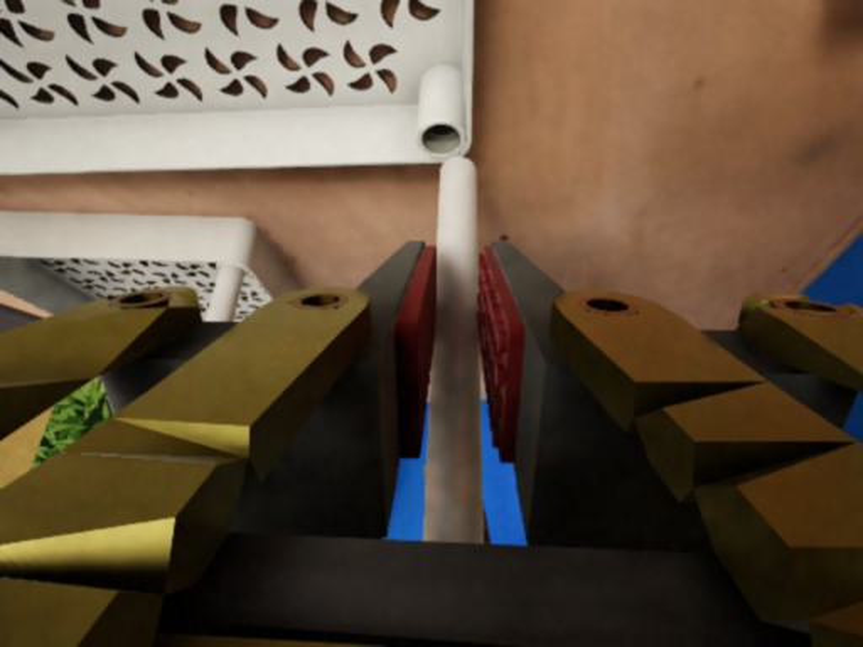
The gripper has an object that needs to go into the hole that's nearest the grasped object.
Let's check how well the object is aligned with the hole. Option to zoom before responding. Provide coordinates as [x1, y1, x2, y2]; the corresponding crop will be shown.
[380, 90, 550, 260]
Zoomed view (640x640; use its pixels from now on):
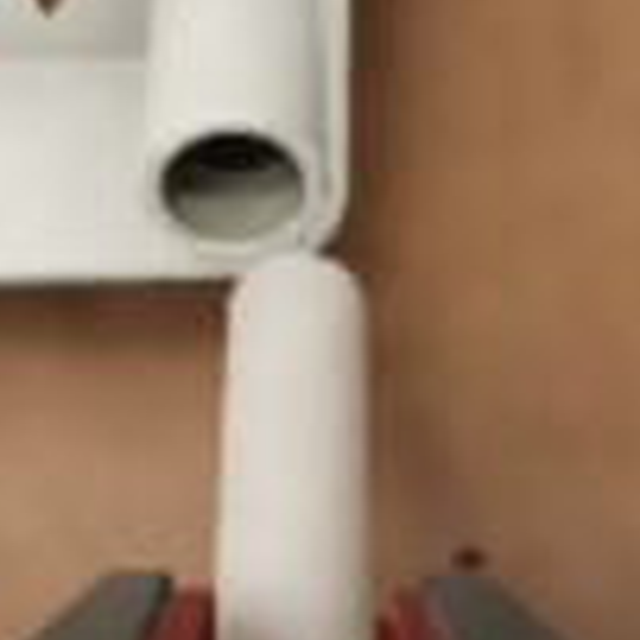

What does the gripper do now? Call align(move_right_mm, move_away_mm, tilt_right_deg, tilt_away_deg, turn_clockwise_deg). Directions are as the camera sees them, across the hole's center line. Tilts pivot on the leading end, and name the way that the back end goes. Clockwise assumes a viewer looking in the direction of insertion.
align(-5.8, -9.7, 0, 9, 0)
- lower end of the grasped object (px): (296, 309)
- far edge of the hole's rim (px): (233, 248)
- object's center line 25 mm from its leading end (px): (293, 511)
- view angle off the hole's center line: 44°
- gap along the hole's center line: 0.37 cm
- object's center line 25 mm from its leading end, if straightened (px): (293, 541)
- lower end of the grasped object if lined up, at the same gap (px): (232, 226)
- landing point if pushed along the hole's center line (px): (296, 277)
